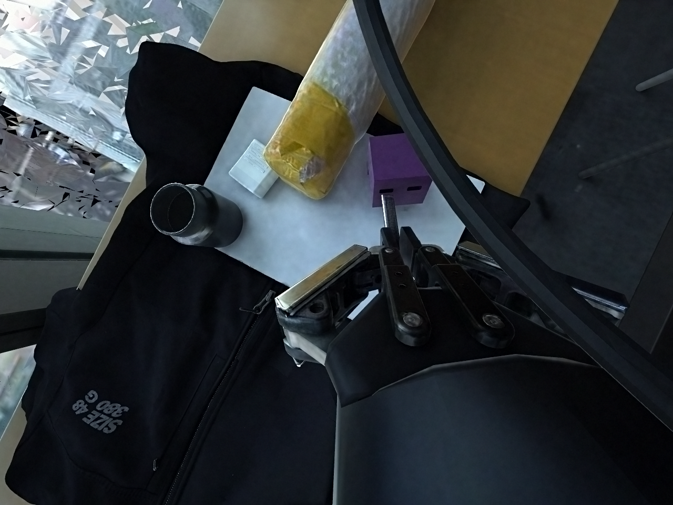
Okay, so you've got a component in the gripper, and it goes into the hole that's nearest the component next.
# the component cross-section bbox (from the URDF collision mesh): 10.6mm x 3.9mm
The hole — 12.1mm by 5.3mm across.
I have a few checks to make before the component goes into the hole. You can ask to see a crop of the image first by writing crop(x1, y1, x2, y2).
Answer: crop(320, 150, 420, 250)
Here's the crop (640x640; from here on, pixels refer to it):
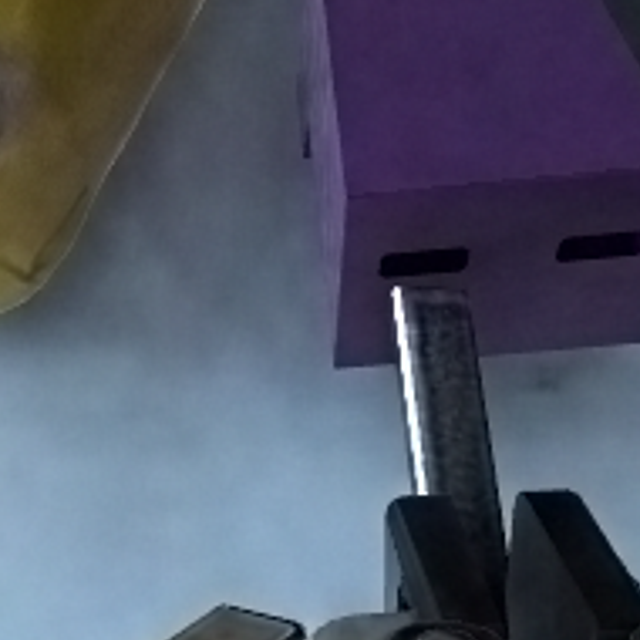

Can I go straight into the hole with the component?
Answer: Not yet. Turn the component 13° anticlockwise, as seen from its rear end. Then slide it straight in.

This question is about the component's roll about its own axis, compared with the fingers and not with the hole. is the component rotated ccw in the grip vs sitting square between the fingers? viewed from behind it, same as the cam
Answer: no

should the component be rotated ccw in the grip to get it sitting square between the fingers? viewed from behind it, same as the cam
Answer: yes

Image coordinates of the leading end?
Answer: [427, 293]

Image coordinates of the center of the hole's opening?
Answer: [423, 262]

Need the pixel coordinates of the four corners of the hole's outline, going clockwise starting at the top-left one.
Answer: [380, 254], [471, 246], [466, 271], [377, 279]

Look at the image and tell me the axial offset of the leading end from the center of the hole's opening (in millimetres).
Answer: 5.1

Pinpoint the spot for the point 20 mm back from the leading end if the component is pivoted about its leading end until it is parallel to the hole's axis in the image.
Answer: [444, 420]

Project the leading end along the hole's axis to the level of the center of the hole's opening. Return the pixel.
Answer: [422, 262]

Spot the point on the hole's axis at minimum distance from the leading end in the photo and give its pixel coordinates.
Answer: [428, 293]

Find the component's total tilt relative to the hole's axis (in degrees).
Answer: 1
